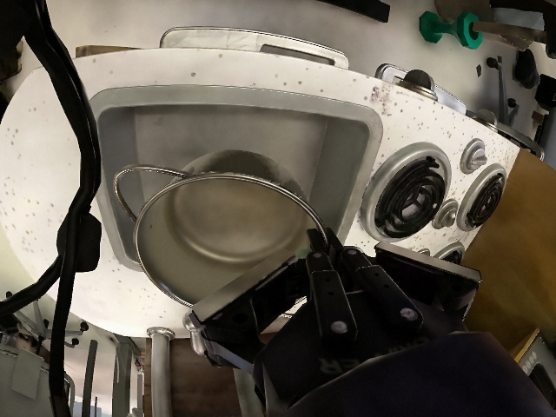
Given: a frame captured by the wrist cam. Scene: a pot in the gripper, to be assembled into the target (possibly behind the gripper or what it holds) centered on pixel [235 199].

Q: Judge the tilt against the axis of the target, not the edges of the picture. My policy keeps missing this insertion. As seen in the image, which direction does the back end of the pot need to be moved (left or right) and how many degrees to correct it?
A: Right, 10 degrees

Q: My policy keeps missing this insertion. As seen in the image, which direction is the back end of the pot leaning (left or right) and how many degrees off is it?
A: Left, 10 degrees

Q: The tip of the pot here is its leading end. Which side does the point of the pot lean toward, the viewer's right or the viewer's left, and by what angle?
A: The viewer's right, 10°

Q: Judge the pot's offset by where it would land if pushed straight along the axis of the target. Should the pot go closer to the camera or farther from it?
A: Closer

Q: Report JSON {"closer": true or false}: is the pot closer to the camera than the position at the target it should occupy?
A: {"closer": false}

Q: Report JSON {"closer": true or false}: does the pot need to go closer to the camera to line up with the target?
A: {"closer": true}

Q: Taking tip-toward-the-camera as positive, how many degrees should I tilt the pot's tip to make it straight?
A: 3 degrees
